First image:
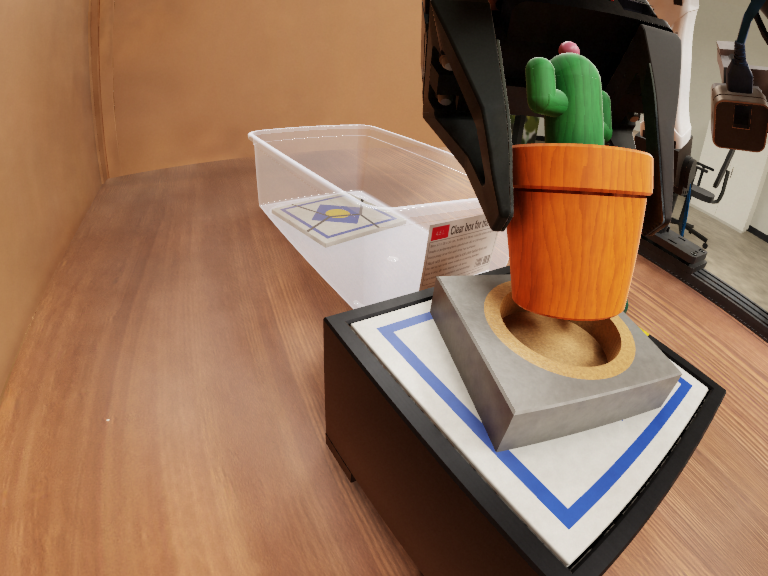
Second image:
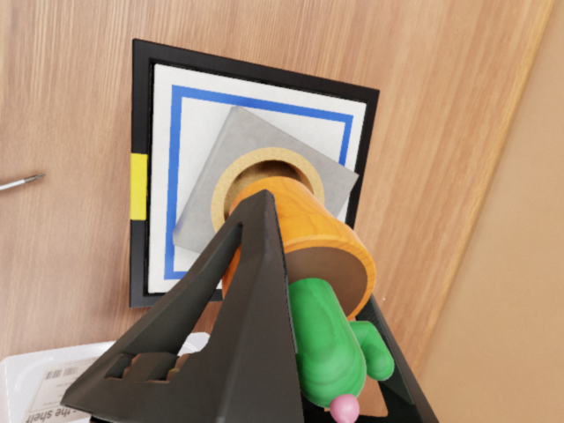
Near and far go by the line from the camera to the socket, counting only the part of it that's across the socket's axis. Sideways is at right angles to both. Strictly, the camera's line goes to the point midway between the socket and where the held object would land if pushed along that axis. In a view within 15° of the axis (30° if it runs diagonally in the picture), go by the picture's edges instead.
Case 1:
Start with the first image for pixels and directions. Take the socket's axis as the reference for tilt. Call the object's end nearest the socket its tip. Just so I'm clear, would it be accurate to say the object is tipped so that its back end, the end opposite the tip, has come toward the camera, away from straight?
No
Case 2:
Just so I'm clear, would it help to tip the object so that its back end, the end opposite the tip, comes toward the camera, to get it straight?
Yes
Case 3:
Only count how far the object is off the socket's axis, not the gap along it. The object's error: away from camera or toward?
Away from the camera.
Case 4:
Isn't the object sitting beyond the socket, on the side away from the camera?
Yes
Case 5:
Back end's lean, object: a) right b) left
b
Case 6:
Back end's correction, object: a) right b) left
a
